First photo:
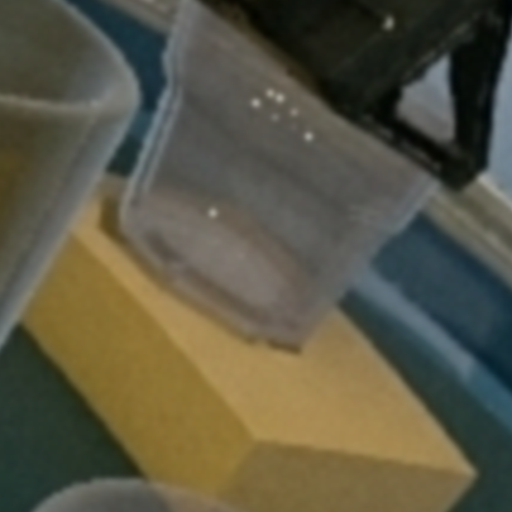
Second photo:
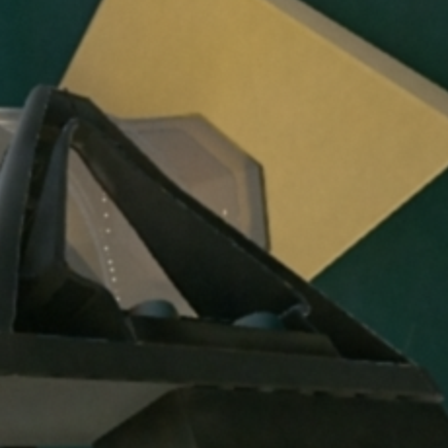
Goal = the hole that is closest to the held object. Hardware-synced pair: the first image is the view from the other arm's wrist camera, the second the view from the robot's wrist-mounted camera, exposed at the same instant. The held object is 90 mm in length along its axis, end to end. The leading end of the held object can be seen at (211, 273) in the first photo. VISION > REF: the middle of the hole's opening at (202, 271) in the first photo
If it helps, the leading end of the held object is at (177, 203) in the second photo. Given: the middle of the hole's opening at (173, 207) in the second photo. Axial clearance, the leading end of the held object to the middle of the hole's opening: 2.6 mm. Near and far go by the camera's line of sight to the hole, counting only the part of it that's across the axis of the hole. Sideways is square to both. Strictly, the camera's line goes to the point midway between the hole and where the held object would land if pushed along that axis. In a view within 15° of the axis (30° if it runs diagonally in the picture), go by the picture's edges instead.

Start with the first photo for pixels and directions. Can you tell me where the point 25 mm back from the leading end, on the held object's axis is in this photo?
(247, 209)
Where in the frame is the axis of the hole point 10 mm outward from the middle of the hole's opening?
(216, 247)
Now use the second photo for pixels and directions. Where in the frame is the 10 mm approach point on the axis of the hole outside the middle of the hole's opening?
(158, 212)
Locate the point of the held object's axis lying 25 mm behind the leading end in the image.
(137, 218)
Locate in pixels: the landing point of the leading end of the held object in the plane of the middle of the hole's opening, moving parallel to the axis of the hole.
(180, 202)
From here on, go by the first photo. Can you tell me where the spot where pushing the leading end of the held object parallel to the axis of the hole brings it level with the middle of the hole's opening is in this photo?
(207, 279)
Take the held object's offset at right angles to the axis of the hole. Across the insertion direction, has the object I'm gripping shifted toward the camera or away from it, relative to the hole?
It has shifted toward the camera.
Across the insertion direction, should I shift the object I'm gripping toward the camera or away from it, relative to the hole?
I should shift it away from the camera.
